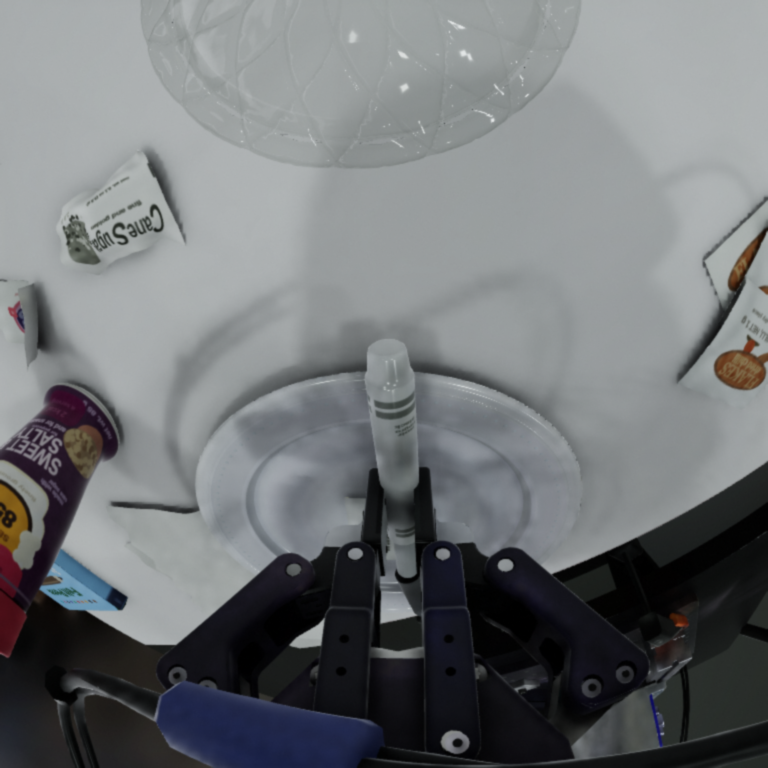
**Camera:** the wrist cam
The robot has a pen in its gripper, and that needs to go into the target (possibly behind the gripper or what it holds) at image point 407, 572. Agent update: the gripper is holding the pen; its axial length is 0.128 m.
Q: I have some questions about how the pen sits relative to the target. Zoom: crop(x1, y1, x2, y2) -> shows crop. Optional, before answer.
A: crop(340, 500, 470, 630)
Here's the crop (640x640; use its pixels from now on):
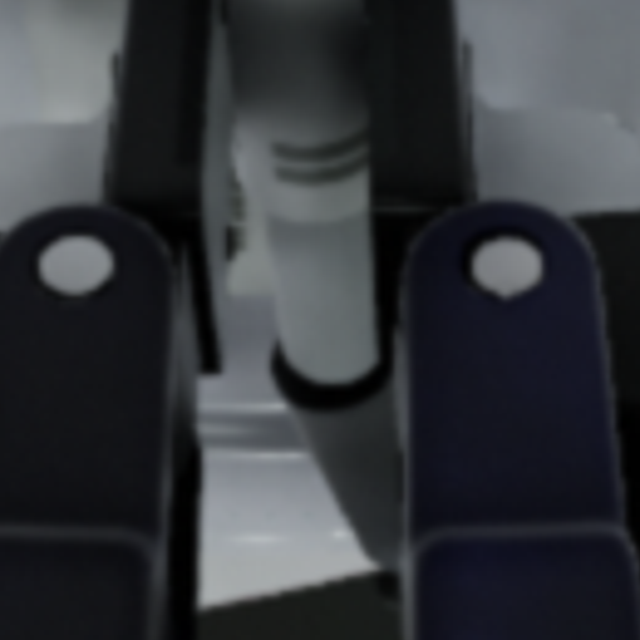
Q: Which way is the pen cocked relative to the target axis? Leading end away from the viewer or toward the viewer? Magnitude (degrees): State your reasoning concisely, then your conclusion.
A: Leading end at (334, 337)
50 mm back along its center line: (309, 67)
If it were straight, that would be at (204, 38)
The difference has a component of 59.1 px toward the viewer
At about 8.77 px/mm, that's 59.1 / 8.77 = 6.7 mm
Its back end leans asin(6.7 / 50) = 8° that way, so its leading end points away from the viewer
Final answer: Away, 8 degrees
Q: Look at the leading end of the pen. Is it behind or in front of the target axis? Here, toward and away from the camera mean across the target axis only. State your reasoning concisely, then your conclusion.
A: Leading end at (334, 337), target at (334, 356)
Gap along the axis ≈ 13.5 mm
Pushed straight in, it lands at (361, 399)
Its miss has a component of 49.6 px toward the viewer
Scale that way ≈ 7.54 px/mm
Offset = 49.6 / 7.54 = 6.6 mm
Final answer: In front
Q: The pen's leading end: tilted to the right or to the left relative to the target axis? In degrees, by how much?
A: Left, 8 degrees
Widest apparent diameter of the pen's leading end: 107 px
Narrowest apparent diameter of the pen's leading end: 91 px
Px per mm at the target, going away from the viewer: 7.4
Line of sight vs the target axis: 33 degrees
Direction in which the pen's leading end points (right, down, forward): [0.09, 0.80, 0.59]
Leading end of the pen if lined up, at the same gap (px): (306, 293)
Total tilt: 11 degrees
